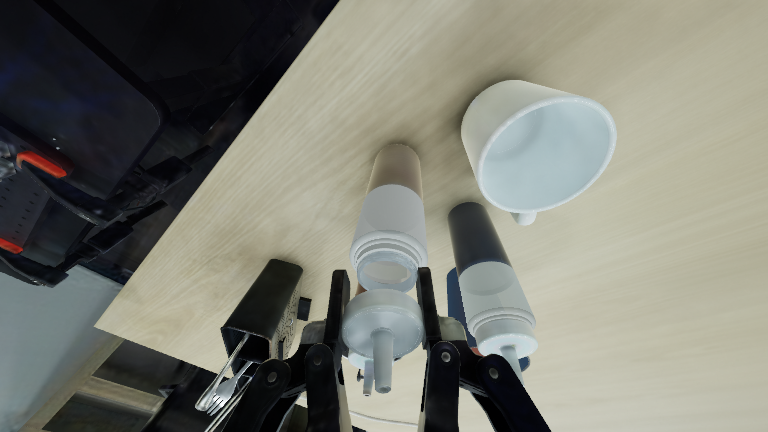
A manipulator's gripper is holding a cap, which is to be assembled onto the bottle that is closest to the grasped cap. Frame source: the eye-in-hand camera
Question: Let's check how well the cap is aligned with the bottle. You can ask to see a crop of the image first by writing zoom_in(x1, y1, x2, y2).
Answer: zoom_in(230, 192, 470, 432)
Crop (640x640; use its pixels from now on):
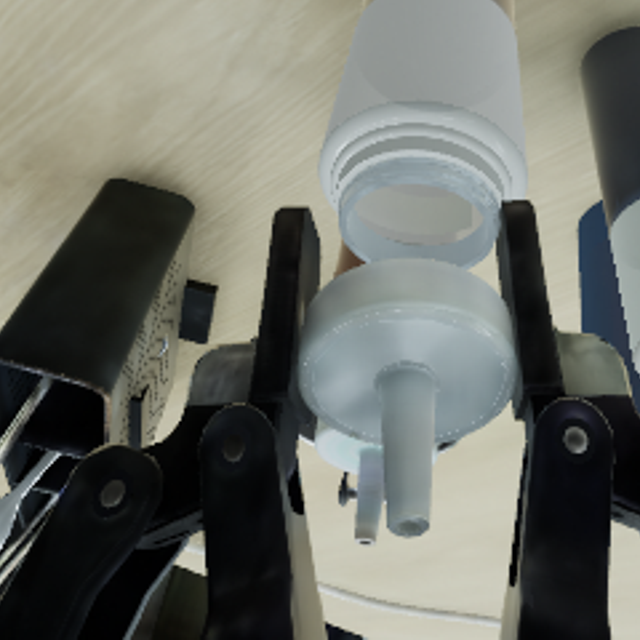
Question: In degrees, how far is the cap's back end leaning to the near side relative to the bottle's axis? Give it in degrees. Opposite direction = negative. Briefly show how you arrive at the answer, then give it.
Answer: If it were straight, the cap would be seen about 61° from end-on
It's seen about 51° from end-on
Its back end leans 61 - 51 = 10° to the near side, so its leading end points to the far side
Answer: 10
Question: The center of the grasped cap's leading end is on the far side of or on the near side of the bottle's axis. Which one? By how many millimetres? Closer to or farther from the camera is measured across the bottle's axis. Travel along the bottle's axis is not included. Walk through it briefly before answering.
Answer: Leading end at [407, 332], bottle at [416, 232]
Gap along the axis ≈ 20.6 mm
Pushed straight on, it lands at [415, 244]
Its miss has a component of 11.8 px to the far side
Scale that way ≈ 2.9 px/mm
Offset = 11.8 / 2.9 = 4.1 mm
Answer: Far side, 4.1 mm
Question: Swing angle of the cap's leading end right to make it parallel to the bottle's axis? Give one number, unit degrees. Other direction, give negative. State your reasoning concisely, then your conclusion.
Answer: Leading end at [407, 332]
30 mm back along its center line: [408, 501]
If it were straight, that would be at [390, 515]
The difference has a component of 16.6 px right
At about 6.56 px/mm, that's 16.6 / 6.56 = 2.5 mm
Its back end leans asin(2.5 / 30) = 5° that way, so its leading end points left
Answer: 5
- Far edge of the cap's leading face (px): [402, 398]
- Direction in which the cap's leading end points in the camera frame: [-0.01, -0.47, 0.88]
